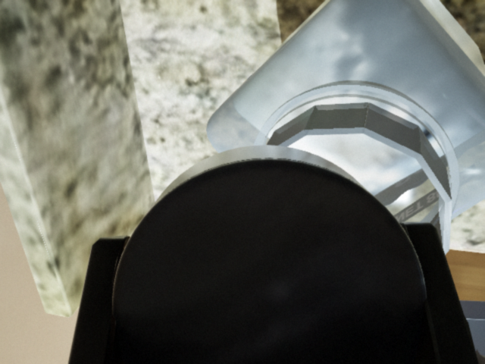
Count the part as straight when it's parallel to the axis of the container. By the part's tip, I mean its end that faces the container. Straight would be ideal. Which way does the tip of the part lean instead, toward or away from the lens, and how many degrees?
Away from the lens, 22°
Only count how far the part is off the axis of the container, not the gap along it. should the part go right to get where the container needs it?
yes
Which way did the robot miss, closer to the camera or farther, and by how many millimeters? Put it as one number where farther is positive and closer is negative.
+5.1 mm
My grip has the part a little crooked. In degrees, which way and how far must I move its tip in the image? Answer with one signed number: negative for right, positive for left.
-11°
